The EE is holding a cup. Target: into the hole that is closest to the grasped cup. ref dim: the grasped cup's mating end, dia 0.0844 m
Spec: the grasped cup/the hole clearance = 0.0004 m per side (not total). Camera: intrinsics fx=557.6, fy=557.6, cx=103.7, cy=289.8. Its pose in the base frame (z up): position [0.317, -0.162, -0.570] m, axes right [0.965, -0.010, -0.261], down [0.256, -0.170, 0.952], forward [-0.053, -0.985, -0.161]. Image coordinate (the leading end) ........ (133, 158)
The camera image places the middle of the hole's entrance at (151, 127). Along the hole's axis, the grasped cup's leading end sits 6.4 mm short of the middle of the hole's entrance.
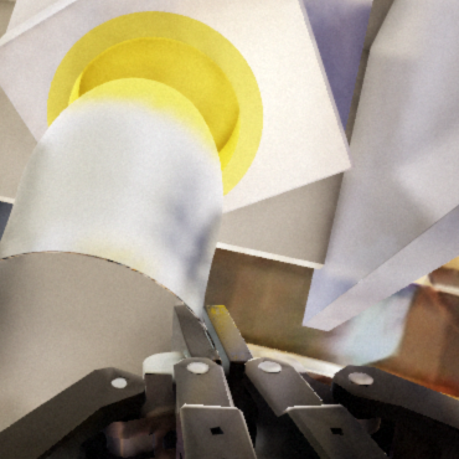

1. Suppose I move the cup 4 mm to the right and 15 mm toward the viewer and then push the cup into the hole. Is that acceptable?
No. Tilt the cup's back end 6 deg away from the viewer, pivoting on its leading end. Then make that move, and guide it straight in.
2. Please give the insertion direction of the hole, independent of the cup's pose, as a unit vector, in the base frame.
[-0.03, -0.62, -0.78]
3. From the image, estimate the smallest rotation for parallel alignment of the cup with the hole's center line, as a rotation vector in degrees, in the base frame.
[6, -1, 0]
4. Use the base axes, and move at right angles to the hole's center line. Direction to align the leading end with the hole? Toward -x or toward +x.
+x
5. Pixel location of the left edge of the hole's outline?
(68, 104)
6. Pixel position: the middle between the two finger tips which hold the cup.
(196, 335)
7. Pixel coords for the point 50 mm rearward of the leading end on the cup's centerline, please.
(121, 201)
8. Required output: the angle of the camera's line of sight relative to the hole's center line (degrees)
26 deg
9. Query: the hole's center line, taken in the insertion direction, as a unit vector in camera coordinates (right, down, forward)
[0.18, -0.65, 0.74]
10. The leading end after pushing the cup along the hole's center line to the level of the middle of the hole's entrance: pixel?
(135, 152)
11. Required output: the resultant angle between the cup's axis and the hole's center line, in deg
6 deg
